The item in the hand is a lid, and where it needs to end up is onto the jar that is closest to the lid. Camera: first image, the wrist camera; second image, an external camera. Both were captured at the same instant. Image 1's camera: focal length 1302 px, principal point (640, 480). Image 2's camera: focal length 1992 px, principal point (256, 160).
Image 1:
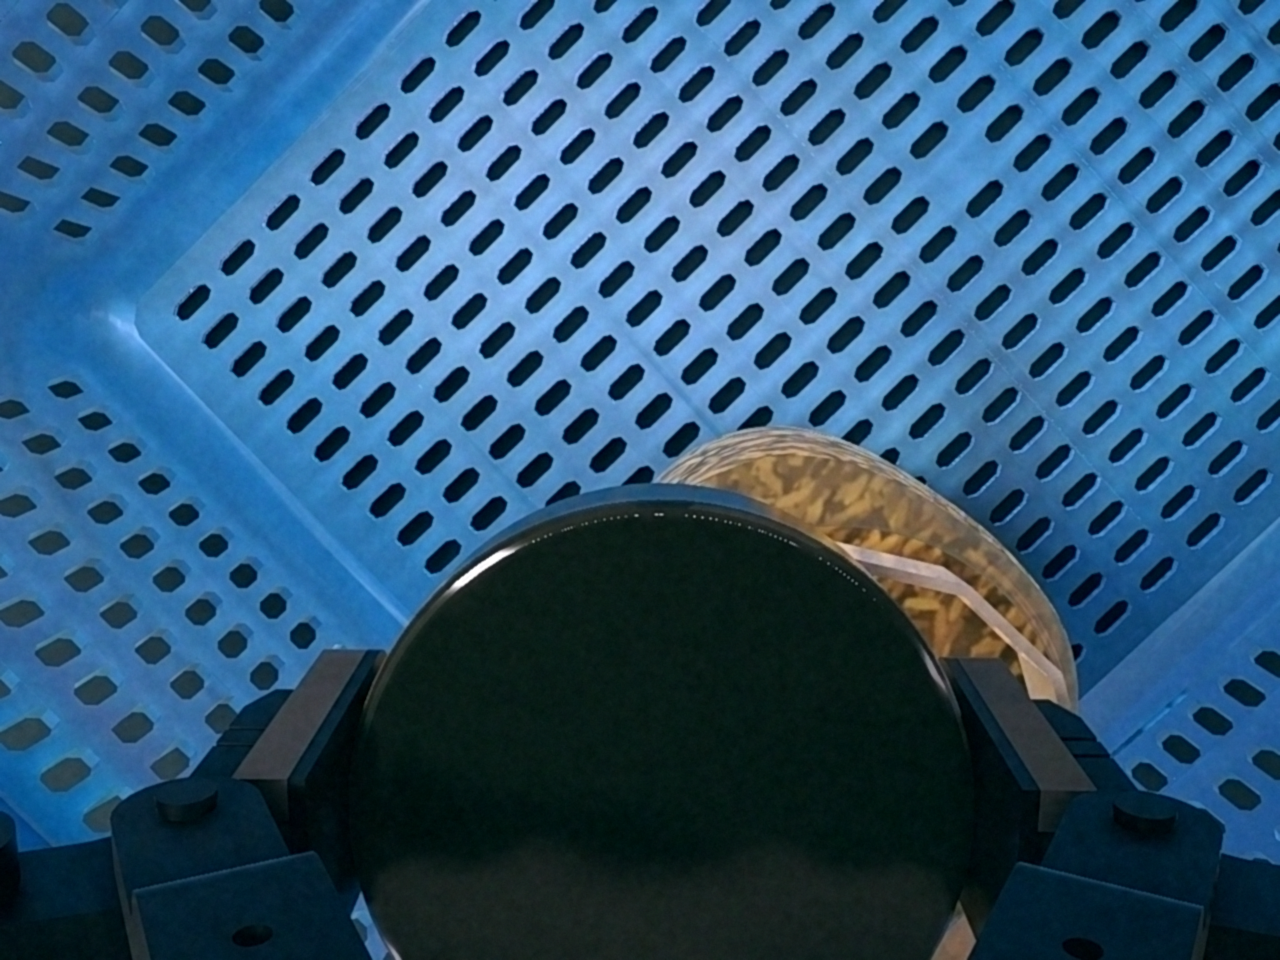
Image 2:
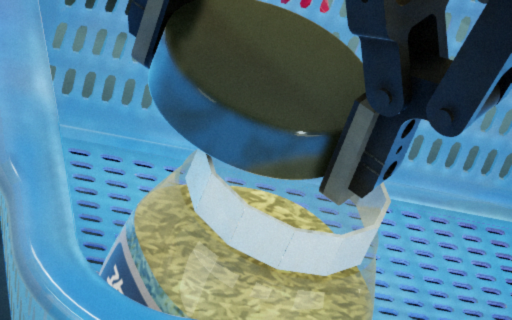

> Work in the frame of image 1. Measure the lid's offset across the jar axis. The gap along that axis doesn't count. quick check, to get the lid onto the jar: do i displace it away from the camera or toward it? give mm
away from the camera, 11.4 mm
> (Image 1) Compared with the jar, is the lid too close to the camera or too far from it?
Too close
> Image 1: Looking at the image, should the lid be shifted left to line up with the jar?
No
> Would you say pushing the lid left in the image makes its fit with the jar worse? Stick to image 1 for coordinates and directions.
Yes
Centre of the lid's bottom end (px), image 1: (659, 759)
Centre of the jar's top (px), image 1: (849, 799)
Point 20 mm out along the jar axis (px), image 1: (878, 864)
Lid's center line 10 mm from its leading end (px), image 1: (660, 789)
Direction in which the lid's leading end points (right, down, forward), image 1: [0.01, -0.11, 0.99]
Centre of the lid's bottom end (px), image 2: (252, 109)
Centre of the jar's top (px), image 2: (297, 170)
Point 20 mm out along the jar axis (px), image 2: (322, 116)
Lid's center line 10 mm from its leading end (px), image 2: (264, 82)
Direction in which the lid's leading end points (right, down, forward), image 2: [-0.34, 0.76, 0.55]
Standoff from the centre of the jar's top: 4.3 mm
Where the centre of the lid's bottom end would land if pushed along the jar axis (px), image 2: (247, 121)
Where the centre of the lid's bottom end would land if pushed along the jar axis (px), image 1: (659, 748)
